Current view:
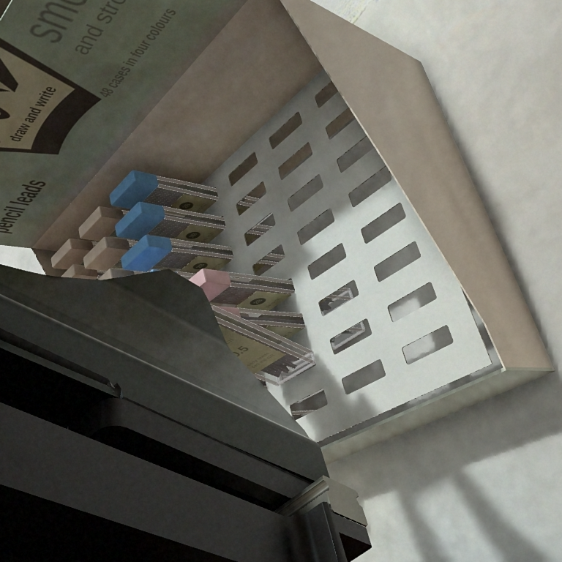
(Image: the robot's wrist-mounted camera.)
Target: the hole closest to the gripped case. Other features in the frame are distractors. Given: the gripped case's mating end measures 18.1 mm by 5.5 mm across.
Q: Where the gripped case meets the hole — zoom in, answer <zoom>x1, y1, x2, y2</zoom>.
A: <zoom>150, 270, 340, 460</zoom>
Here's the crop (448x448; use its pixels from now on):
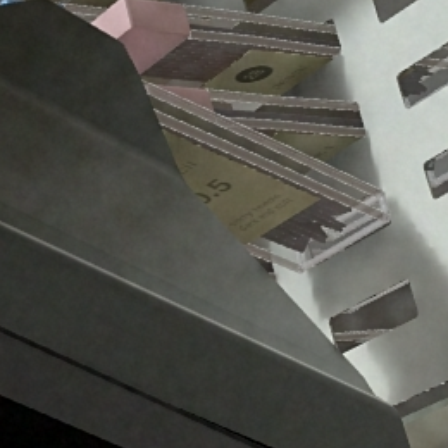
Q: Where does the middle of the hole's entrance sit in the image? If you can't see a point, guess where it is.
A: (347, 227)
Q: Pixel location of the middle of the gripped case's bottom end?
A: (343, 233)
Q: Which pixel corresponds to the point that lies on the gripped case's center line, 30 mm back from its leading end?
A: (203, 174)
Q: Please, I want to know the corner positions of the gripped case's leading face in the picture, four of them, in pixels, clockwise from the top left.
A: (294, 244), (386, 188), (394, 221), (301, 276)
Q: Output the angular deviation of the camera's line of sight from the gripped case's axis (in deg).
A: 42.4°
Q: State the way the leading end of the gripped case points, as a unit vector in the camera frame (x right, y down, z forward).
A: [0.64, 0.35, 0.68]
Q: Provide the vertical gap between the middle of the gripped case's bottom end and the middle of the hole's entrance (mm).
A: 3.2 mm
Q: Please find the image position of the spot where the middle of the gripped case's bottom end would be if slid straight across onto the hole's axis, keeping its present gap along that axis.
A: (332, 227)
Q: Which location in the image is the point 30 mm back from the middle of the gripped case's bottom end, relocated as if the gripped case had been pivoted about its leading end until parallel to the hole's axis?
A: (185, 231)
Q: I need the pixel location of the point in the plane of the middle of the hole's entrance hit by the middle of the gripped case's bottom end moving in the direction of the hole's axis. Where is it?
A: (358, 233)
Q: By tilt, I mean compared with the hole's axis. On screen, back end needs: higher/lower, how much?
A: Lower, 14.7°
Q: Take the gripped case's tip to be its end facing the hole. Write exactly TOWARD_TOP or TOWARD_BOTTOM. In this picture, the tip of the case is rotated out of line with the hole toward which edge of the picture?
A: TOWARD_BOTTOM
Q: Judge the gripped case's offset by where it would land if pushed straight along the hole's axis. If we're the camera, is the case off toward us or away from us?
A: toward us
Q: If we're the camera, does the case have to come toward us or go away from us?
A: away from us
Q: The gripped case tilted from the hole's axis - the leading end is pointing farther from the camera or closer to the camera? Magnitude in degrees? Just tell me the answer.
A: Farther, 4.4°
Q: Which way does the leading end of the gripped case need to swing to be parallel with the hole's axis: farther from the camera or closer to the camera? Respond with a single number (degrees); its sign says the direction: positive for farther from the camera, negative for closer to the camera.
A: -4.4
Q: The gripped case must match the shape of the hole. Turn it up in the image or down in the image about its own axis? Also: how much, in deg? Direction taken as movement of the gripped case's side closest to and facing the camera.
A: Down, 6.4°
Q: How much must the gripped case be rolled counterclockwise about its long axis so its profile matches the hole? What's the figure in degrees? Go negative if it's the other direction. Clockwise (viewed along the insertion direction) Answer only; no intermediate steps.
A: -6.4
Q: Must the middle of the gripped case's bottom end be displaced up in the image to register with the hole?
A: Yes
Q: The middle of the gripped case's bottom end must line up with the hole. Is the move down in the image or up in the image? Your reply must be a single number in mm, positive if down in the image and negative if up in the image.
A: -0.8
